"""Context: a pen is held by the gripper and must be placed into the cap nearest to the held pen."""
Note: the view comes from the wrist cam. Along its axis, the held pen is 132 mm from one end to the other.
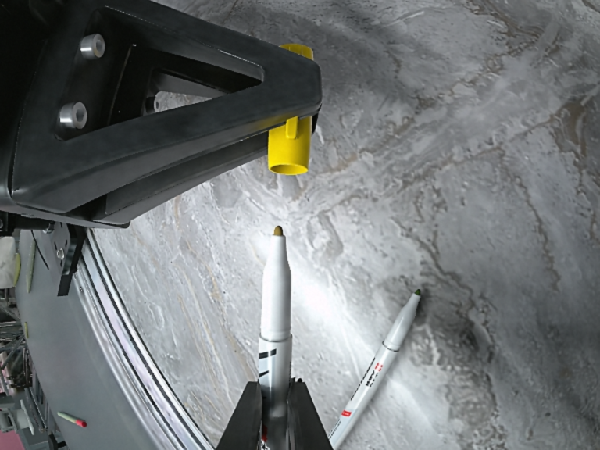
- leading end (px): (278, 225)
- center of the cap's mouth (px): (288, 169)
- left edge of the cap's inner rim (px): (270, 169)
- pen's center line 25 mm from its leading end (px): (276, 312)
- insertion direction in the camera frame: [0.03, -0.99, 0.10]
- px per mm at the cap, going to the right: 3.7
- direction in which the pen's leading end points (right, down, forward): [0.04, -1.00, -0.06]
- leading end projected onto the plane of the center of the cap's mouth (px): (281, 172)
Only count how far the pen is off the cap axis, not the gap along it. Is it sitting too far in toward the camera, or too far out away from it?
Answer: Too far out away from it
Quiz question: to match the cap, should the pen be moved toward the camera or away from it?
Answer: Toward it
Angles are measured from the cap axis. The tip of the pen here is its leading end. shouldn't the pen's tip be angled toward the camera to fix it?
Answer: no
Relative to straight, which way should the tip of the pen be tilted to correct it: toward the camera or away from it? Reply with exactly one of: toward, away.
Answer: away
